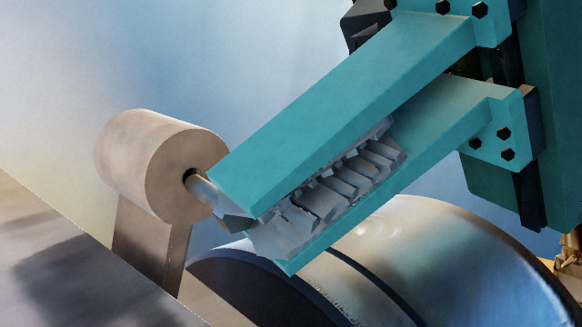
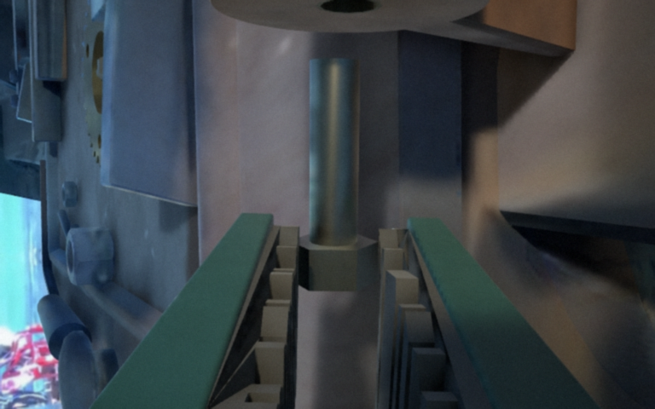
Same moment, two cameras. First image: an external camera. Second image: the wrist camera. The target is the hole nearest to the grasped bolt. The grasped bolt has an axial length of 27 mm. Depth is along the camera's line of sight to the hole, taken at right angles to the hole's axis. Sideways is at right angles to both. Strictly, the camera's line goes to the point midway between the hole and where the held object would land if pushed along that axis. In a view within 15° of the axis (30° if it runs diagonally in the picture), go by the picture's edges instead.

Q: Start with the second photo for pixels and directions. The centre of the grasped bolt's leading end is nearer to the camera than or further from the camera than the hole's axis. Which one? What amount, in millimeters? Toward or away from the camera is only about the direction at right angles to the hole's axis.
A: further, 2 mm
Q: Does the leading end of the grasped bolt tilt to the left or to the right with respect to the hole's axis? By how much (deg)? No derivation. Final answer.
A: 0°
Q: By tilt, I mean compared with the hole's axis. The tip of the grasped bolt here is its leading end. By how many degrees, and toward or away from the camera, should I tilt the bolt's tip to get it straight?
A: 4 degrees, away from the camera.
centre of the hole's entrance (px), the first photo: (191, 177)
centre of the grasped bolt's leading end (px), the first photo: (193, 183)
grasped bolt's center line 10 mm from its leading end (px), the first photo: (209, 194)
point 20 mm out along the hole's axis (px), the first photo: (228, 195)
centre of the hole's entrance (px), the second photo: (349, 6)
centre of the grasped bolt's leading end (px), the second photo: (335, 60)
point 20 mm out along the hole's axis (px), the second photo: (348, 180)
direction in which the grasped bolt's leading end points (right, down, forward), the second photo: [0.01, -0.99, -0.16]
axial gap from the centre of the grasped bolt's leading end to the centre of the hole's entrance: 6 mm
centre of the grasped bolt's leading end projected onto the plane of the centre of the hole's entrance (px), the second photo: (335, 10)
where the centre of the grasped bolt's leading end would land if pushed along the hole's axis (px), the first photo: (183, 178)
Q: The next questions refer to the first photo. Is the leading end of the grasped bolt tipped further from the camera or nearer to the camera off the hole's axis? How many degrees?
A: further, 2°
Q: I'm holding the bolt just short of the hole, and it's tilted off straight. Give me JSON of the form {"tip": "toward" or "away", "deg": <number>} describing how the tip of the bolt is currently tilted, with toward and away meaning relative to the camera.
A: {"tip": "away", "deg": 2}
